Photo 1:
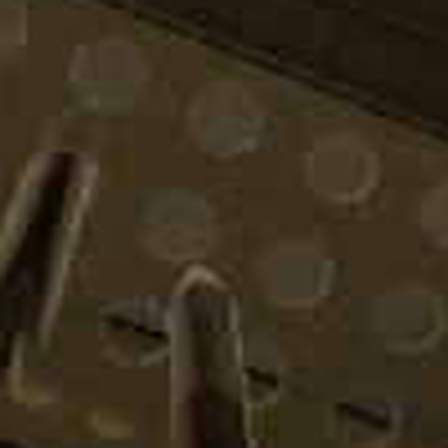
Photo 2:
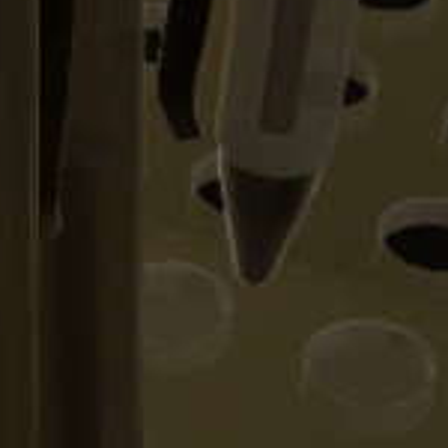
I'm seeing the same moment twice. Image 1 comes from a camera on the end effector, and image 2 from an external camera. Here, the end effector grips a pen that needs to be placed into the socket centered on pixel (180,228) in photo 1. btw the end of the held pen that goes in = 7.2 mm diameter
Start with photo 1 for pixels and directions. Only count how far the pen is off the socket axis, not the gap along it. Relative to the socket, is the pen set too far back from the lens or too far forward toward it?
Too far back from the lens, 8.0 mm.
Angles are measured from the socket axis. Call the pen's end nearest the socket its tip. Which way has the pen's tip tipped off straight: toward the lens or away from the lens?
Toward the lens, by 4°.
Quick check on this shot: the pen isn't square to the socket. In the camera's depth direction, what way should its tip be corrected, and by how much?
Away from the camera, 4°
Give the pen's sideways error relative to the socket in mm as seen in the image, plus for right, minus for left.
+1.9 mm
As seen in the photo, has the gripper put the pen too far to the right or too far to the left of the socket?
It has put it too far to the right.
